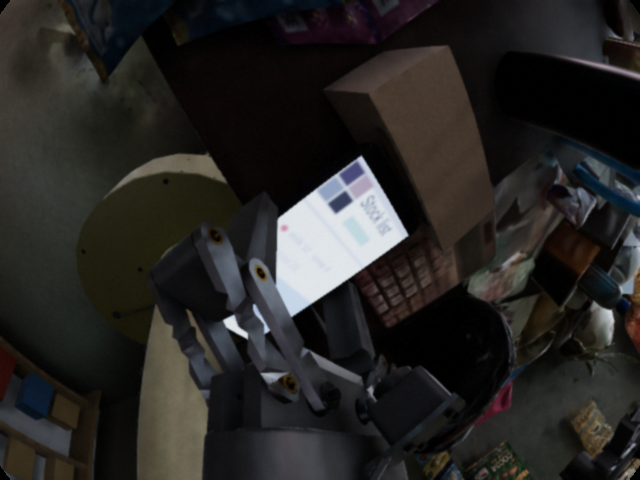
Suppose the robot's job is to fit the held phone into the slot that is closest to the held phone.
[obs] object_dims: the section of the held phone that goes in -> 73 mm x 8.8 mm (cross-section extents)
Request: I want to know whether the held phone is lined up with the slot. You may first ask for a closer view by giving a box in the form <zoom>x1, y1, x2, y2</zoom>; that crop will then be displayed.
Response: <zoom>230, 90, 490, 350</zoom>
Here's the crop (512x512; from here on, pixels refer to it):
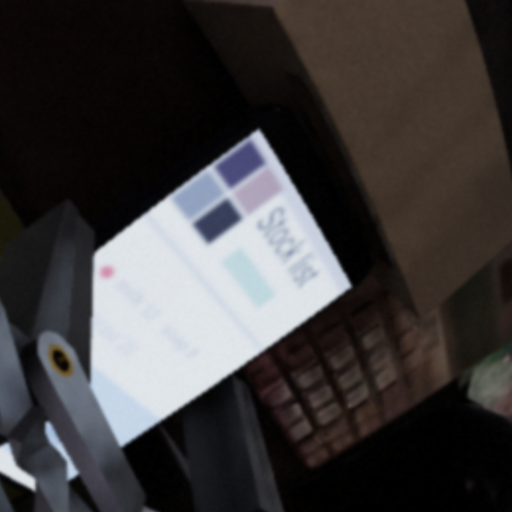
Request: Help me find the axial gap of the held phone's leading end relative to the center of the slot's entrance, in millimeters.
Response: 2 mm
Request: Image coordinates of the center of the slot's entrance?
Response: (348, 180)
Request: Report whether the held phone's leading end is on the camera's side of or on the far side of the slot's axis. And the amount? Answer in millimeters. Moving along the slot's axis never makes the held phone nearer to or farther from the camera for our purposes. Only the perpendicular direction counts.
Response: Far side, 8 mm
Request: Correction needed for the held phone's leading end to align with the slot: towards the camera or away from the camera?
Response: Towards
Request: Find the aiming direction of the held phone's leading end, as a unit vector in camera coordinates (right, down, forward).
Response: [0.80, -0.59, -0.16]
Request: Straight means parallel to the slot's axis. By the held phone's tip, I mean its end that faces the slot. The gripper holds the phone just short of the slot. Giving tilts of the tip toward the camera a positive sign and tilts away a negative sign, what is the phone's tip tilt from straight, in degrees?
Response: +3.1°
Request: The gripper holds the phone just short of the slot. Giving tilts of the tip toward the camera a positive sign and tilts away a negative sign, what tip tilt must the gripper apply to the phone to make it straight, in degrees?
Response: -3.1°
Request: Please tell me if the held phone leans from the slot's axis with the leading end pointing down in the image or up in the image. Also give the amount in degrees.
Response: Down, 1.5°
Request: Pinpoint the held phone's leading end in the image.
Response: (336, 188)
